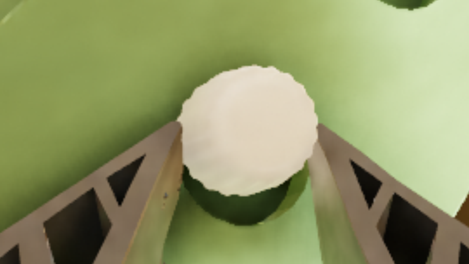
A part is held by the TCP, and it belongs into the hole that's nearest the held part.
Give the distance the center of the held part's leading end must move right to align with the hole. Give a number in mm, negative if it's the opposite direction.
1.6
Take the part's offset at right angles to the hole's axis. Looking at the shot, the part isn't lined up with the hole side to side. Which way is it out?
Left
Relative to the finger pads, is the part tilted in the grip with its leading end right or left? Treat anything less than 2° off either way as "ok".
left
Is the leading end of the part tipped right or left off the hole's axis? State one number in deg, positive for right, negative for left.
0
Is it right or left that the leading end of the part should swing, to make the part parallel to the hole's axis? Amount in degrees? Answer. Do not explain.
0°
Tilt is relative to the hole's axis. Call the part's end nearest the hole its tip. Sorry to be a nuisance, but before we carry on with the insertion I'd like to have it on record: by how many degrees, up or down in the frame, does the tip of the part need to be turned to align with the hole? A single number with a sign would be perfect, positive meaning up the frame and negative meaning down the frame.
-6°
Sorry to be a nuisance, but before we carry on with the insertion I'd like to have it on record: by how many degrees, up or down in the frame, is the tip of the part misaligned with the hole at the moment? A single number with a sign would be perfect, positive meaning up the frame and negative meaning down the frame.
+6°
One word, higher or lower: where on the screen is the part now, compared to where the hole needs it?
higher
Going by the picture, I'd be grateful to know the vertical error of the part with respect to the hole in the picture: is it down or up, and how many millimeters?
Up, 2.6 mm
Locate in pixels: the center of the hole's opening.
(246, 157)
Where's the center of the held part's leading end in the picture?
(237, 135)
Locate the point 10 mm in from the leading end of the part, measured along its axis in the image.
(257, 126)
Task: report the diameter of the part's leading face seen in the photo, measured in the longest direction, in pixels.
123
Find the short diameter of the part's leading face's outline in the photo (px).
118
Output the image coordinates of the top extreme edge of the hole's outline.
(247, 91)
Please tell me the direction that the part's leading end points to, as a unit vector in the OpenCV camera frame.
[-0.31, 0.07, 0.95]
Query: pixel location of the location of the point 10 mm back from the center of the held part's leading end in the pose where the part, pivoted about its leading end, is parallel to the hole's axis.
(256, 116)
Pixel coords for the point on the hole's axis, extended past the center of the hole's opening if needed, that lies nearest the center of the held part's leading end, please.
(248, 155)
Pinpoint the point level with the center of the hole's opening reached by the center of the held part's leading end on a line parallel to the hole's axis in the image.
(235, 137)
